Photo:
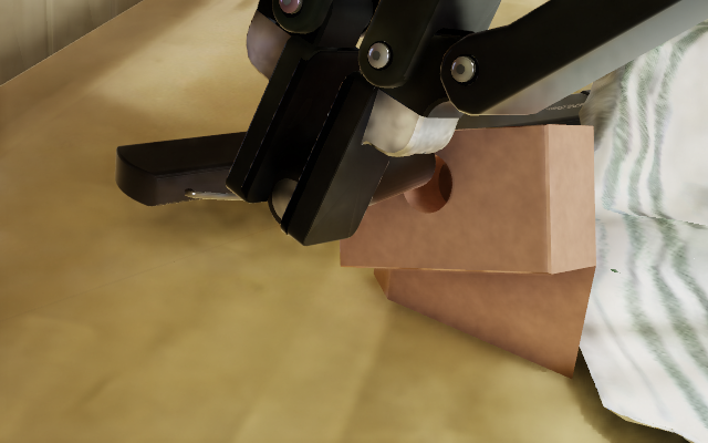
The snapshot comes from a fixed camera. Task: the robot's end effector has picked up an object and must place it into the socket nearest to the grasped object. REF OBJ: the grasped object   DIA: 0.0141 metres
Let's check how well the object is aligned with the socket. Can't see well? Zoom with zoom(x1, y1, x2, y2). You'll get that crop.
zoom(300, 30, 490, 220)
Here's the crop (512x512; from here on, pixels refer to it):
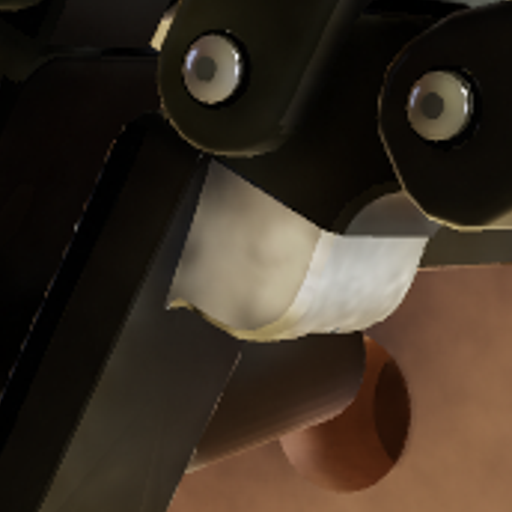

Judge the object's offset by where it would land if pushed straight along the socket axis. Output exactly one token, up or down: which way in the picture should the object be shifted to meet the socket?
down

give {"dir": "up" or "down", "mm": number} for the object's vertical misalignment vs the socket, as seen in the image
{"dir": "up", "mm": 6.4}

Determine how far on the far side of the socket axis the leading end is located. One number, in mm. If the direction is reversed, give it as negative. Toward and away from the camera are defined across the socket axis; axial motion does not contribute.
2.5

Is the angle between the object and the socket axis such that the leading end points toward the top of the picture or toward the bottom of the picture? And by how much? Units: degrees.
up, 10 deg
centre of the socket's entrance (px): (341, 411)
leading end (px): (313, 344)
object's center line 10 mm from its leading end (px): (253, 365)
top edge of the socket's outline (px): (339, 330)
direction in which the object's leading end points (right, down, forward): [0.59, -0.23, 0.77]
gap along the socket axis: 0.8 mm
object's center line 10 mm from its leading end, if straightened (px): (251, 345)
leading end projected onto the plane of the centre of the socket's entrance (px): (318, 344)
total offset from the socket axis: 6.9 mm
